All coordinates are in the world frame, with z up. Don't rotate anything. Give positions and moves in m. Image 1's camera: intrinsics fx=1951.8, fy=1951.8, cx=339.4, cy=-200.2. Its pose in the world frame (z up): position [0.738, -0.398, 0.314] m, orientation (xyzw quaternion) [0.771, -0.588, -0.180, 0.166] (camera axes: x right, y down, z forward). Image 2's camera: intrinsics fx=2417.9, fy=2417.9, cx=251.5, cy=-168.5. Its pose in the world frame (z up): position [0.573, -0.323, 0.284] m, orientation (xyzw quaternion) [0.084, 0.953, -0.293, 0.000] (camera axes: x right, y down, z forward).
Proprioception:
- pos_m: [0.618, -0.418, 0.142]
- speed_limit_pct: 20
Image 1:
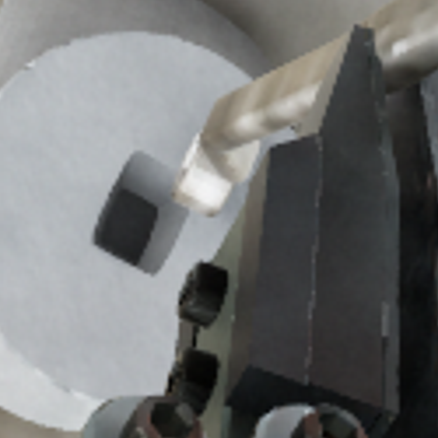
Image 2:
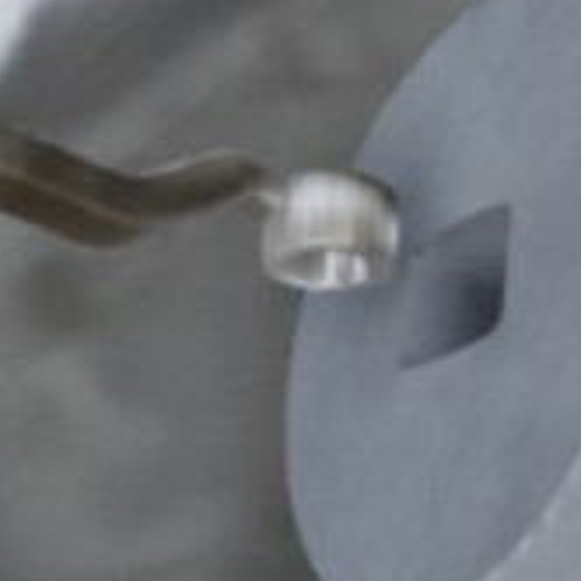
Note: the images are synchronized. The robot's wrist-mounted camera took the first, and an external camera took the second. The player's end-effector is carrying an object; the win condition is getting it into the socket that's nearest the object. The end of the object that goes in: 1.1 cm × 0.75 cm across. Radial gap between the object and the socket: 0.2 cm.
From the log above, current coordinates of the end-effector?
[0.618, -0.418, 0.142]
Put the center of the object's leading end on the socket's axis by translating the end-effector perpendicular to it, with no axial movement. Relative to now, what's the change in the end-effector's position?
[-0.002, 0.005, 0.006]
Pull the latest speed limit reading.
20%
